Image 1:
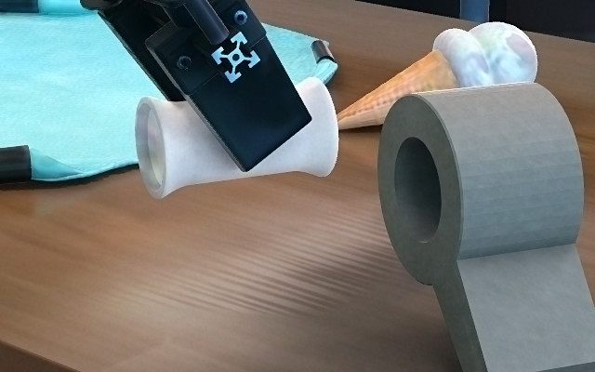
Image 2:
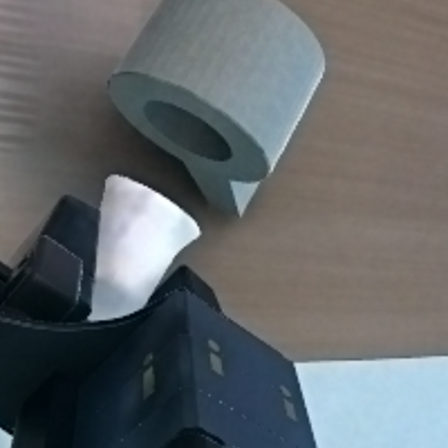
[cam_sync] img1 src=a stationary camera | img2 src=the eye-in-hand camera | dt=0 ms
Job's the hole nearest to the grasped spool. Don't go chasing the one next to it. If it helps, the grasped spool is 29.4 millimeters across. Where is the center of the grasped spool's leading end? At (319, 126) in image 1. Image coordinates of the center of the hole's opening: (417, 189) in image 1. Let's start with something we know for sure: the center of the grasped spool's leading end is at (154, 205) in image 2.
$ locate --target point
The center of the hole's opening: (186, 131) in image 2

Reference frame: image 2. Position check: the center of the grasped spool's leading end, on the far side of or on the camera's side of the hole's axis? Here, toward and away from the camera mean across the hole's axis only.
camera's side

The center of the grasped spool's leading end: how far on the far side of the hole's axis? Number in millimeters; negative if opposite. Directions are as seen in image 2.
-22.2
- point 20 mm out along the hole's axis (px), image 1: (356, 197)
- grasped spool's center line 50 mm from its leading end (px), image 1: (157, 146)
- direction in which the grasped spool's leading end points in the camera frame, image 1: [0.93, -0.13, 0.35]
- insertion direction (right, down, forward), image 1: [0.93, -0.11, 0.36]
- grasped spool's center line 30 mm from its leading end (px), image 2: (95, 298)
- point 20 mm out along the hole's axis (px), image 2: (154, 184)
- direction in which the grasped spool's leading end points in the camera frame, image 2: [0.53, -0.82, 0.24]
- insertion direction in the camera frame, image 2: [0.52, -0.82, 0.25]
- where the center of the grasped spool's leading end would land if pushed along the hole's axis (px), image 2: (208, 114)
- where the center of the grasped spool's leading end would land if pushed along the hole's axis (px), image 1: (413, 116)
